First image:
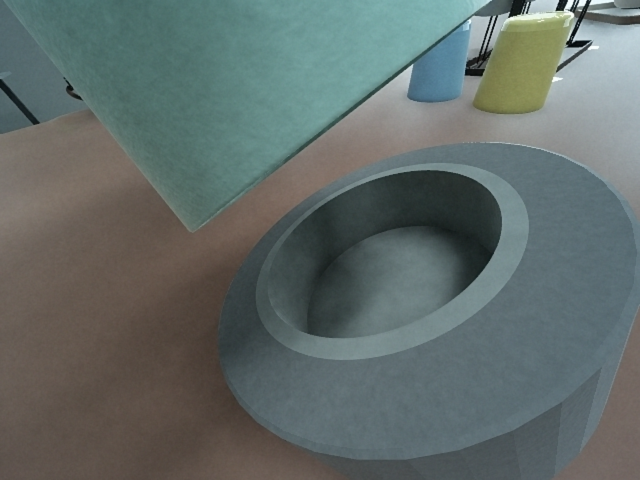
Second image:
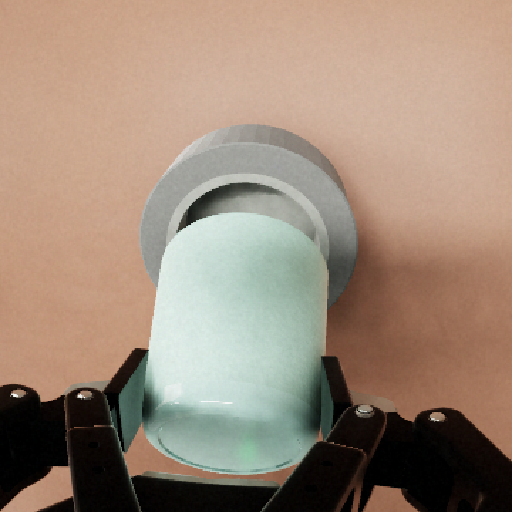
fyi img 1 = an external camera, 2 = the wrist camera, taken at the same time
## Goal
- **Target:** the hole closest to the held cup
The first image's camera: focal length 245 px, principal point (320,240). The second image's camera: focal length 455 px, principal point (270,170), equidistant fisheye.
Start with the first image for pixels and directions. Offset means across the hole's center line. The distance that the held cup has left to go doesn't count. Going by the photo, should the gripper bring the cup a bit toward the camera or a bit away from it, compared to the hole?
A bit away from the camera, 4.1 mm.
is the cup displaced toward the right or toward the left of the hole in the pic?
toward the right
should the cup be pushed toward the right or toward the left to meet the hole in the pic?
toward the left
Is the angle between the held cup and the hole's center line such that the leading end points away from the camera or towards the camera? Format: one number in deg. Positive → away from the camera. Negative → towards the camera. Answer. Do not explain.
-11
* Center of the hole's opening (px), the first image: (362,233)
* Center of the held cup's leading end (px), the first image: (318,136)
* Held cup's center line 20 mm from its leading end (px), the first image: (265,56)
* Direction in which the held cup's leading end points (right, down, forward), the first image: [0.58, 0.75, 0.31]
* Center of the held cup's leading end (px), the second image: (243,279)
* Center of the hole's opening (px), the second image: (246,251)
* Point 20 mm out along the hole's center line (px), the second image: (243,270)
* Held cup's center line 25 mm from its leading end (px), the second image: (239,322)
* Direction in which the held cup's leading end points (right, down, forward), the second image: [0.02, -0.51, 0.86]
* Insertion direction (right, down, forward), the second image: [0.03, -0.30, 0.95]
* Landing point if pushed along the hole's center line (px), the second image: (249,244)
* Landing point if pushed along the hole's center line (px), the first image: (368,238)
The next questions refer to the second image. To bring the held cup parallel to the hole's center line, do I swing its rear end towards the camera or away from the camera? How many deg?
13 degrees towards
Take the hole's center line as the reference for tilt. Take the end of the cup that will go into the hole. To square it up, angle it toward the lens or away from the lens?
Away from the lens
